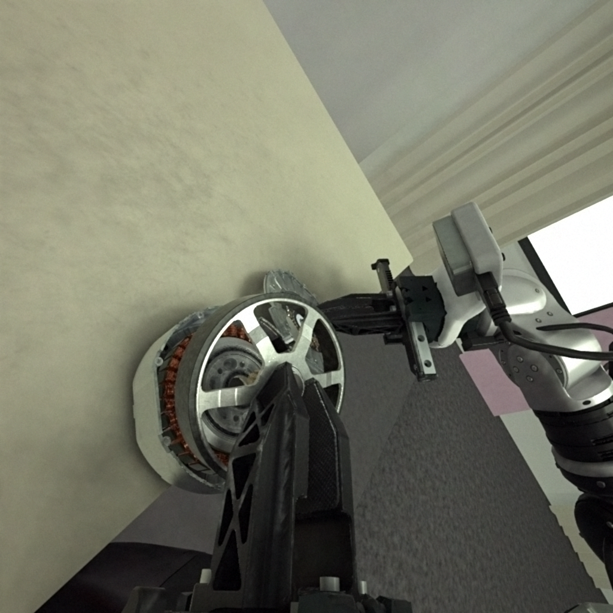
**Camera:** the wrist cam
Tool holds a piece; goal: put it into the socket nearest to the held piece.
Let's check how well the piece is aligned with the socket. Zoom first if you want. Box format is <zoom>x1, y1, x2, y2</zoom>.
<zoom>200, 330, 300, 430</zoom>
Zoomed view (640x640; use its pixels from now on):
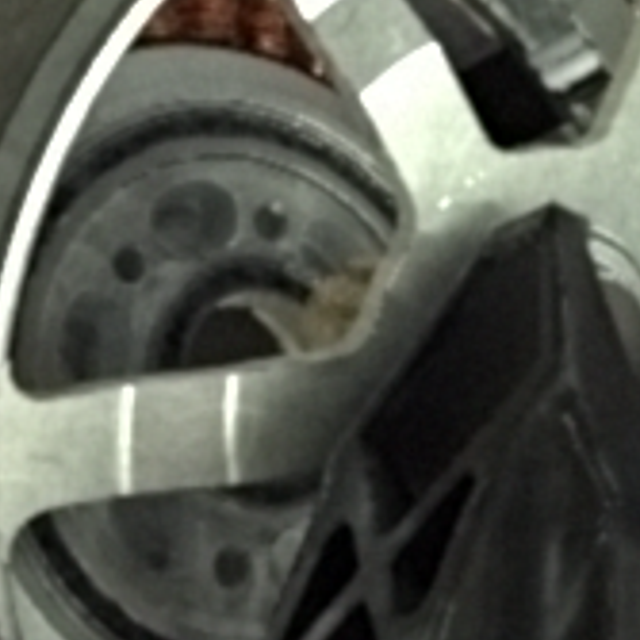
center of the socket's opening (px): [265, 381]
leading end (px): [335, 315]
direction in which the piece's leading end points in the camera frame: [-0.65, 0.04, 0.76]
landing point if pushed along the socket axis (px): [256, 350]
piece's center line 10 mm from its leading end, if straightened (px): [412, 282]
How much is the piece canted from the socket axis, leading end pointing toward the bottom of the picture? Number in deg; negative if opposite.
-19
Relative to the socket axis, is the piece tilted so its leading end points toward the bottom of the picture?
no
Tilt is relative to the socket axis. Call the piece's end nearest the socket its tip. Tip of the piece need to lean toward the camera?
Yes
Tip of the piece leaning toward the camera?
No
